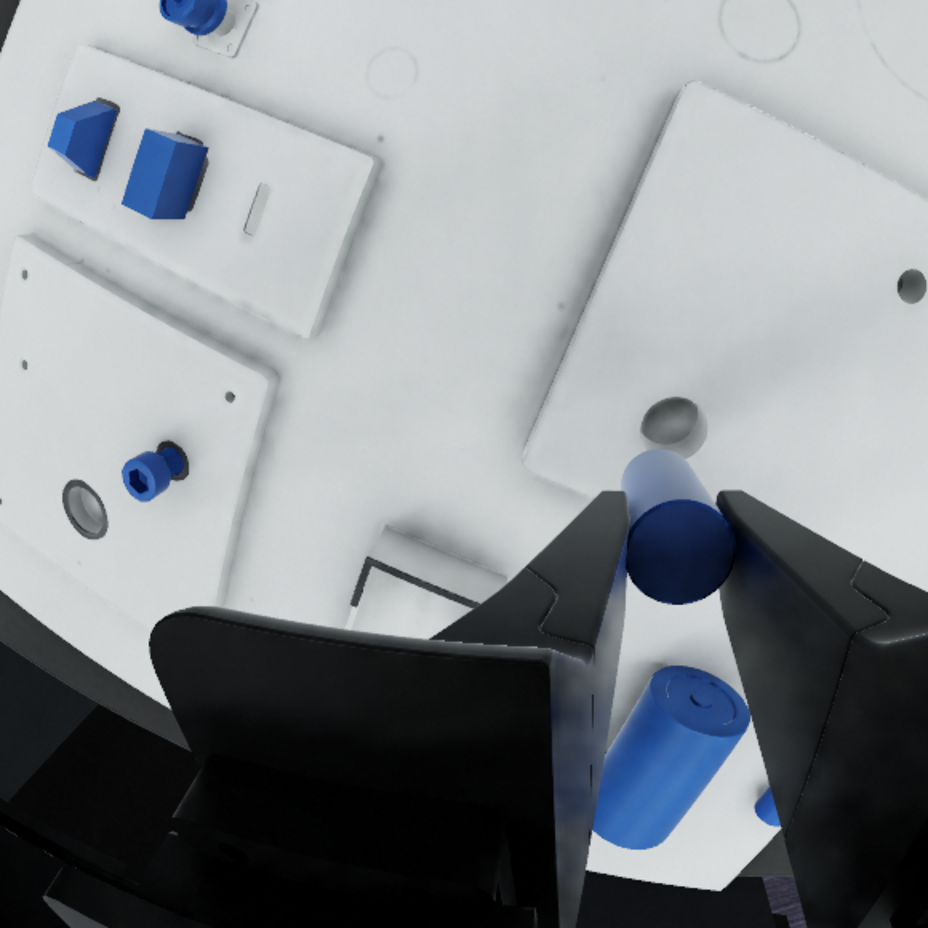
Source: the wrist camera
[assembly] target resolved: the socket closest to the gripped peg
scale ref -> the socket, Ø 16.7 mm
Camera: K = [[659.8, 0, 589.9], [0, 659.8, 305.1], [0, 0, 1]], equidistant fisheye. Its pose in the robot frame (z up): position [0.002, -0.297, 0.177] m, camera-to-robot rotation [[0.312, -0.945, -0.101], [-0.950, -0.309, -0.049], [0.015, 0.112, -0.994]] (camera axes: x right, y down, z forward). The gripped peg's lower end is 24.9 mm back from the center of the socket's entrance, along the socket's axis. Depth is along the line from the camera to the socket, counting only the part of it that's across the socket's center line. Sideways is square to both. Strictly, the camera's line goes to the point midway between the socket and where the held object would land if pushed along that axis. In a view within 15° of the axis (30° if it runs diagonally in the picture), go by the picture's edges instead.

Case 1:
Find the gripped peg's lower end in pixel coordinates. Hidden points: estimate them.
(658, 484)
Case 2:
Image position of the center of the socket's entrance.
(674, 429)
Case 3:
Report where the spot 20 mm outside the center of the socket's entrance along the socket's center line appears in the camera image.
(686, 456)
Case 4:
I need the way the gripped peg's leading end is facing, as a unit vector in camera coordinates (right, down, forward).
[0.03, 0.07, 1.00]
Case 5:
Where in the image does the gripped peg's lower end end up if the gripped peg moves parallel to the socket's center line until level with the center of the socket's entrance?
(646, 447)
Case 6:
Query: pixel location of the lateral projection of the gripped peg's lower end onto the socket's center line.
(690, 464)
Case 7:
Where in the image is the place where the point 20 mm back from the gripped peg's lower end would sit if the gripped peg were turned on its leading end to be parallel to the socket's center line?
(670, 524)
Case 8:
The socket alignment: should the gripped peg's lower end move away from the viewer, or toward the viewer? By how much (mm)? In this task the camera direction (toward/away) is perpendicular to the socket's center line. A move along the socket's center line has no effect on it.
1.8 mm toward
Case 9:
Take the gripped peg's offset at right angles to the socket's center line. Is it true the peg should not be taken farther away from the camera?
Yes
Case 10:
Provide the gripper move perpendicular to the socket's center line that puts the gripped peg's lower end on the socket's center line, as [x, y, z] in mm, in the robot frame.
[6.5, -5.0, 0.0]
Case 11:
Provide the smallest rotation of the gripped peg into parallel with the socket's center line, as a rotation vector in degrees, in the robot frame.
[6, -9, 0]
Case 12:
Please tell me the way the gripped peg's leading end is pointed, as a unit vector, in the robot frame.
[-0.16, -0.10, -0.98]
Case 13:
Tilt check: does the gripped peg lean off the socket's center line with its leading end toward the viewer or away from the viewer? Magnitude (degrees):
11° away
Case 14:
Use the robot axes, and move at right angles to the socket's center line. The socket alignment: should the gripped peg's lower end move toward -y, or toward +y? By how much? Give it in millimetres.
5.0 mm -y
